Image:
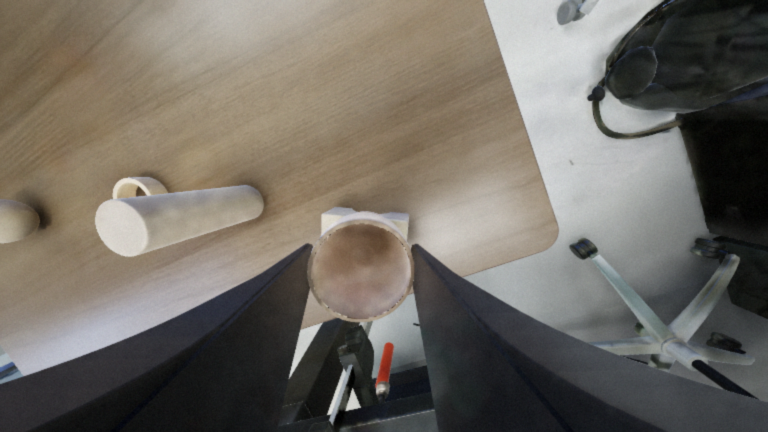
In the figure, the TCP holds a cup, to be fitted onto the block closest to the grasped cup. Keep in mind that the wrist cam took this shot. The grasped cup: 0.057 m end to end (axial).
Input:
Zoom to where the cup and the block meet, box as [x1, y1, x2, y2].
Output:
[330, 210, 490, 370]
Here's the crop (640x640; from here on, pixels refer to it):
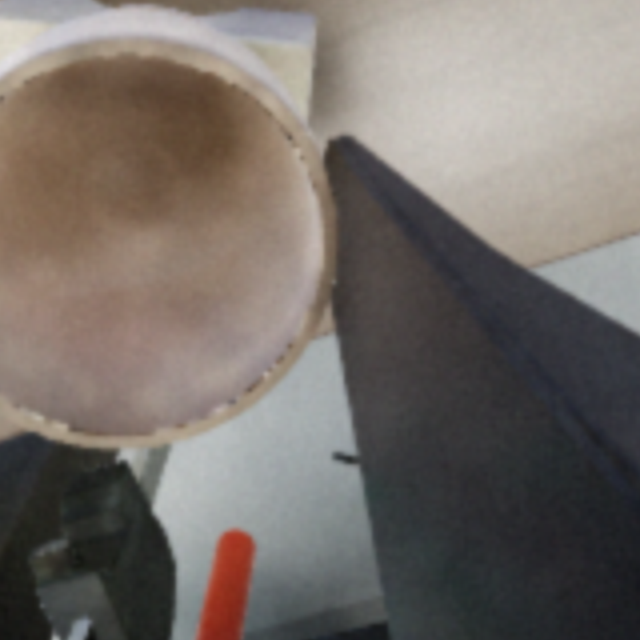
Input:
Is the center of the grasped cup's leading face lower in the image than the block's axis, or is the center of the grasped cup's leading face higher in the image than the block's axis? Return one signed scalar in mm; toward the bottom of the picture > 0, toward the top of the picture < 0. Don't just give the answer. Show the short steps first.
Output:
Leading end at (140, 126), block at (131, 111)
Gap along the axis ≈ 5.7 mm
Pushed straight on, it lands at (147, 115)
Its miss has a component of 4.2 px toward the bottom of the picture
Scale that way ≈ 5.48 px/mm
Offset = 4.2 / 5.48 = 0.8 mm
So: +0.8
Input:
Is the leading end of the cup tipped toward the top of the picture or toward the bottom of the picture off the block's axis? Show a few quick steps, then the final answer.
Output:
Leading end at (140, 126)
50 mm back along its center line: (129, 227)
If it were straight, that would be at (48, 261)
The difference has a component of 35.0 px toward the top of the picture
At about 7.98 px/mm, that's 35.0 / 7.98 = 4.4 mm
Its rear end leans asin(4.4 / 50) = 5° that way, so its leading end points toward the bottom of the picture
So: down
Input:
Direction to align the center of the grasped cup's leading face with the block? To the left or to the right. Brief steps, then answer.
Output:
Leading end at (140, 126), block at (131, 111)
Gap along the axis ≈ 5.7 mm
Pushed straight on, it lands at (147, 115)
Its miss has a component of 16.4 px to the right
Scale that way ≈ 5.61 px/mm
Offset = 16.4 / 5.61 = 2.9 mm
So: left
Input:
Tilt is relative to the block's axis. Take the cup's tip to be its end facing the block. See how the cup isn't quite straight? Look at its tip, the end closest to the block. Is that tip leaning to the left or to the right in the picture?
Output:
Left
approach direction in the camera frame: [0.14, -0.21, 0.97]
